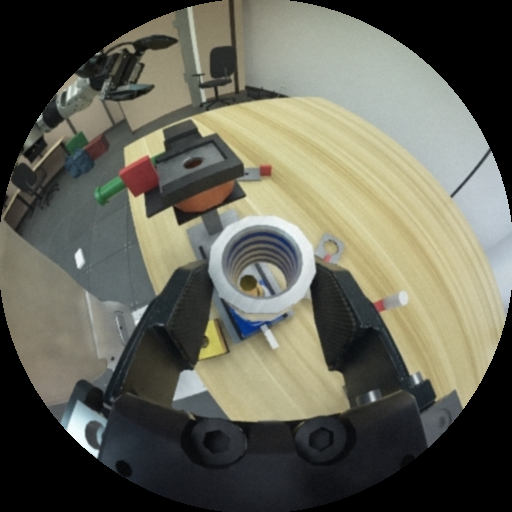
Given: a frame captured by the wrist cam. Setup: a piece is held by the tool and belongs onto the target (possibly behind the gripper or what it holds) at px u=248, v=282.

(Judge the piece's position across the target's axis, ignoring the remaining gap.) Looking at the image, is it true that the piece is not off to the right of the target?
No
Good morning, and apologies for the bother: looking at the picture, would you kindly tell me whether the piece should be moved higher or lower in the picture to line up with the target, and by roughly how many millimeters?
Higher, by 2.8 mm
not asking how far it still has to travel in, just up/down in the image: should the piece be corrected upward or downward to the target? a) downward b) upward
b
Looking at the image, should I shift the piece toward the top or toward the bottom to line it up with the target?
Shift it toward the top of the image.
